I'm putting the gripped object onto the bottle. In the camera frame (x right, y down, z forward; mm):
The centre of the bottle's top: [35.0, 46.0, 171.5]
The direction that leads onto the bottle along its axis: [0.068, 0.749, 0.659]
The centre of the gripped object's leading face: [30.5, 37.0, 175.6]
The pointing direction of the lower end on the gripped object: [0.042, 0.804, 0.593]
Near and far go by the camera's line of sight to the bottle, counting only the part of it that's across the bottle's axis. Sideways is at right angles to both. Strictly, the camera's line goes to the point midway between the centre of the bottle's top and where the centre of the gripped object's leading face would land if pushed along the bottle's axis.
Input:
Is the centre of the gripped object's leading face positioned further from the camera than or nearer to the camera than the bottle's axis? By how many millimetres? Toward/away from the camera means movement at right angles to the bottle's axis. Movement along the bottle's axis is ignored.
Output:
7.9 mm further

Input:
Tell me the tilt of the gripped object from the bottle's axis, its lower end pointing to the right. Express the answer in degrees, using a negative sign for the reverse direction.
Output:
-0.3

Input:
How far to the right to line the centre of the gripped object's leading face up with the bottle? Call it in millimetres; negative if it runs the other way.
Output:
6.1

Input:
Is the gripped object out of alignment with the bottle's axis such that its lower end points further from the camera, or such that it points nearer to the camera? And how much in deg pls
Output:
5.1° nearer
